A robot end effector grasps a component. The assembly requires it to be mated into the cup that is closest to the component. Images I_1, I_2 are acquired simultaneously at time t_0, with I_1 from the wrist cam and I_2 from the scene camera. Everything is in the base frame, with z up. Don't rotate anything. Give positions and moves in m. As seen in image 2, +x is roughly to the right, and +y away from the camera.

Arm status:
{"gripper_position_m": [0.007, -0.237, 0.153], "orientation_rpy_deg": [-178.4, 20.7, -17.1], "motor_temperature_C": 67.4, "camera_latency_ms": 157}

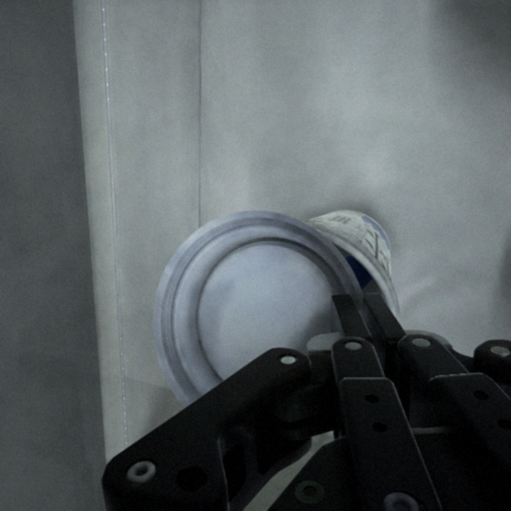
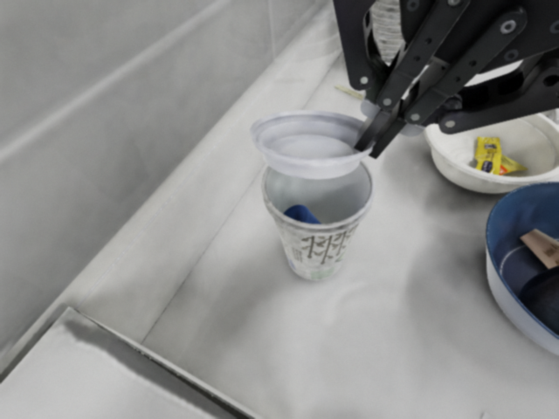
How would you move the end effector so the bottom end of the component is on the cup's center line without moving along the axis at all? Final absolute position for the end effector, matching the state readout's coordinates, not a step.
[0.012, -0.245, 0.153]
